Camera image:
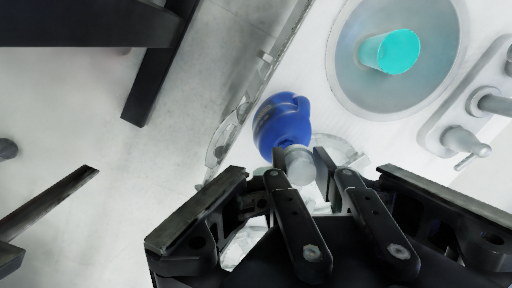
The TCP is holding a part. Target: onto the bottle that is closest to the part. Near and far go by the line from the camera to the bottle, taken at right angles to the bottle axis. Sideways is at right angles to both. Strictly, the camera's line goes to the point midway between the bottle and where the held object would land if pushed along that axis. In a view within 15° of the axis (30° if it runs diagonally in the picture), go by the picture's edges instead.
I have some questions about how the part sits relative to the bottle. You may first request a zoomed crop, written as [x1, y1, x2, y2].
[250, 100, 350, 200]
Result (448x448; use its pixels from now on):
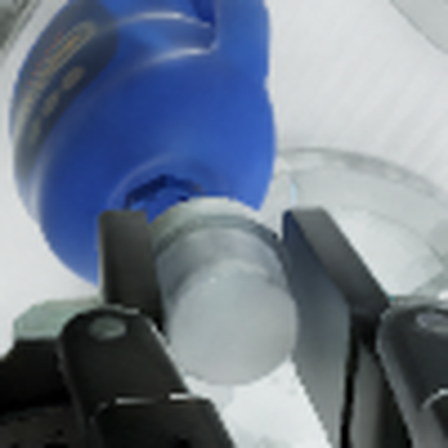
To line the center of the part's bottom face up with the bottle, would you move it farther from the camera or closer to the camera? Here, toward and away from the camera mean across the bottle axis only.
farther
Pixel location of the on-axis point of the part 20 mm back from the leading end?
[229, 319]
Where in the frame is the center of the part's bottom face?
[206, 267]
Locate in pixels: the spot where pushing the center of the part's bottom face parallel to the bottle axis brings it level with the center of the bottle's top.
[180, 203]
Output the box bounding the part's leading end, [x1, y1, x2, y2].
[130, 196, 283, 336]
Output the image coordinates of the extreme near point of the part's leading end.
[180, 200]
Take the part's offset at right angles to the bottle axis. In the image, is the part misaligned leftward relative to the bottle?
No
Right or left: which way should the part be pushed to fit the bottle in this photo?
It should be pushed to the left.
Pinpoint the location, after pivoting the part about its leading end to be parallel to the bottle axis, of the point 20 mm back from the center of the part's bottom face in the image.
[231, 327]
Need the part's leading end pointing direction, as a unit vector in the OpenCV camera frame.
[0.00, -0.31, 0.95]
